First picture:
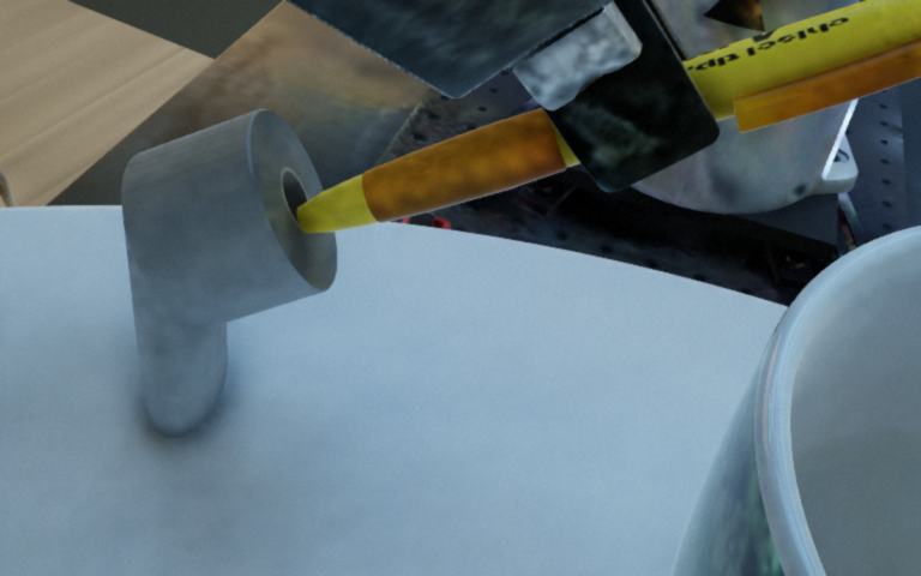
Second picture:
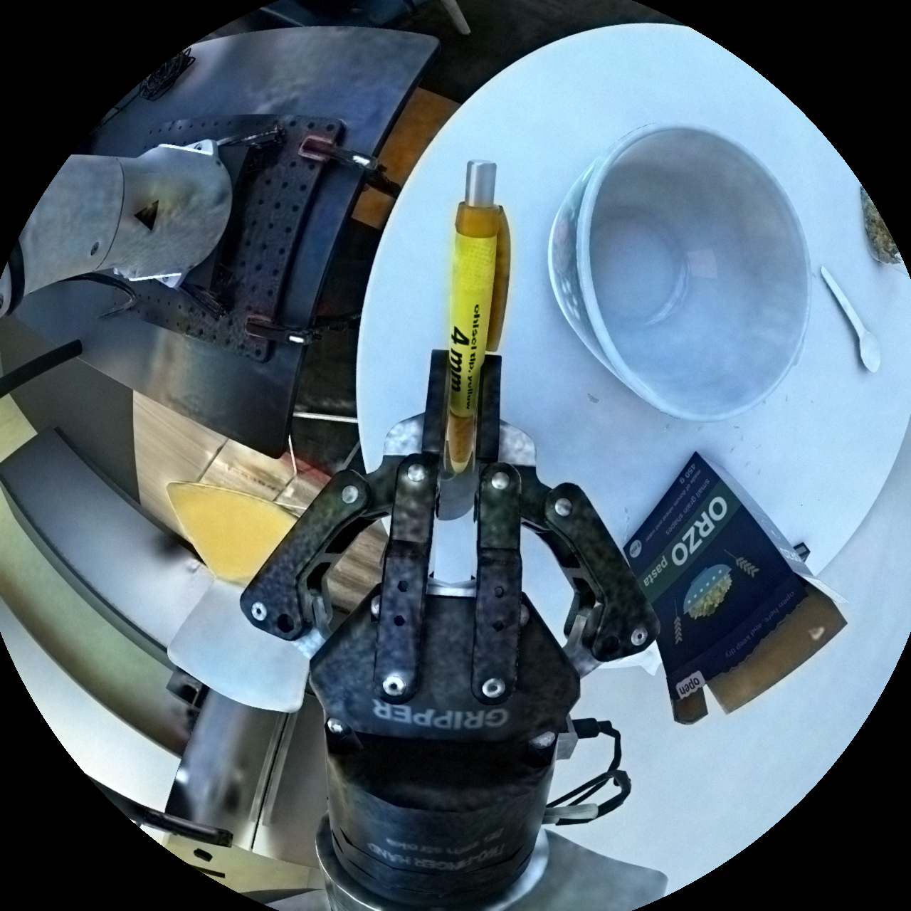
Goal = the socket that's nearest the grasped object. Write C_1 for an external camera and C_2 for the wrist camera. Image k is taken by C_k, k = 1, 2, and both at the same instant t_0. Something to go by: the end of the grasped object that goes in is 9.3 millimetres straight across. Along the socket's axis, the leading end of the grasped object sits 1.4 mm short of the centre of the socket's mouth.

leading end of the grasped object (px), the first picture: [300, 220]
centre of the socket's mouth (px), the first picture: [297, 200]
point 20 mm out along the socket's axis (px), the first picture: [392, 167]
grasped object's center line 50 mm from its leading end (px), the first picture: [555, 138]
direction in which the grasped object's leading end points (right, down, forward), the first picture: [-0.94, 0.28, 0.21]
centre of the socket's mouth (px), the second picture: [444, 469]
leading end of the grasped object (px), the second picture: [458, 469]
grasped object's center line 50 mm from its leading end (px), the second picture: [463, 406]
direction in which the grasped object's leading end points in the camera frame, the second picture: [-0.03, 0.52, 0.85]
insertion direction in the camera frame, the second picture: [-0.01, 0.52, 0.86]
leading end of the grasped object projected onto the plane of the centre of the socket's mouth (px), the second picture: [458, 470]
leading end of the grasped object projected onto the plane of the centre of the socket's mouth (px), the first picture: [294, 223]

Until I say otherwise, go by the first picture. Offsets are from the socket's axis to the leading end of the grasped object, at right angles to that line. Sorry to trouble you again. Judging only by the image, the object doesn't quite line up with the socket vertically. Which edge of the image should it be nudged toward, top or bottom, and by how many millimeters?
Top, 4.0 mm

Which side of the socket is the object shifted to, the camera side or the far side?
The camera side, 6.0 mm.

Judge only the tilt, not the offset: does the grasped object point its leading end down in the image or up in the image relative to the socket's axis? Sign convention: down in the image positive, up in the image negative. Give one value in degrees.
-0.5
